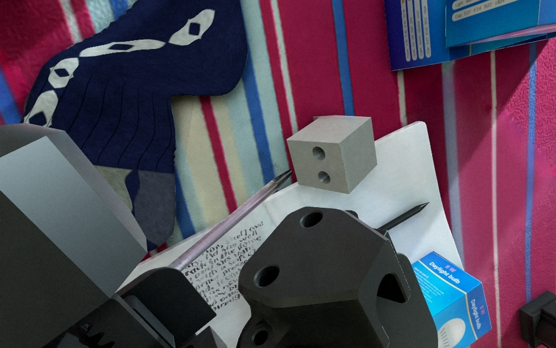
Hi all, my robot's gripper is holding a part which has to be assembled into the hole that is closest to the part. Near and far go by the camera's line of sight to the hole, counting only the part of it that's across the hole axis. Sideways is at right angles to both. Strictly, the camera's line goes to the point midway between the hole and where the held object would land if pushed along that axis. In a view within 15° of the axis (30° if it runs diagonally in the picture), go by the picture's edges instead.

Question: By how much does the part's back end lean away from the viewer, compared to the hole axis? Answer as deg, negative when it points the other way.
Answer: 11
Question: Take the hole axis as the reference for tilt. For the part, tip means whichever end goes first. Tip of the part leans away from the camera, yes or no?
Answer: No
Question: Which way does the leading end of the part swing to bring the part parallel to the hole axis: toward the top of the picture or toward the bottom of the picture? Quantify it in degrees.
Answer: down, 2°
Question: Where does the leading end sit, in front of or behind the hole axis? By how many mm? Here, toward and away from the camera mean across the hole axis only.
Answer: behind, 4.9 mm
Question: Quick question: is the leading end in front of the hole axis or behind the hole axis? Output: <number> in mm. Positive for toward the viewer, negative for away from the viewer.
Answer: -4.9
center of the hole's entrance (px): (318, 153)
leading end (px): (291, 170)
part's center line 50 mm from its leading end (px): (238, 215)
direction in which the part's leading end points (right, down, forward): [0.70, -0.57, 0.42]
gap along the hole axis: 26.9 mm
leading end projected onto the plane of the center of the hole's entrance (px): (313, 153)
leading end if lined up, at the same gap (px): (297, 170)
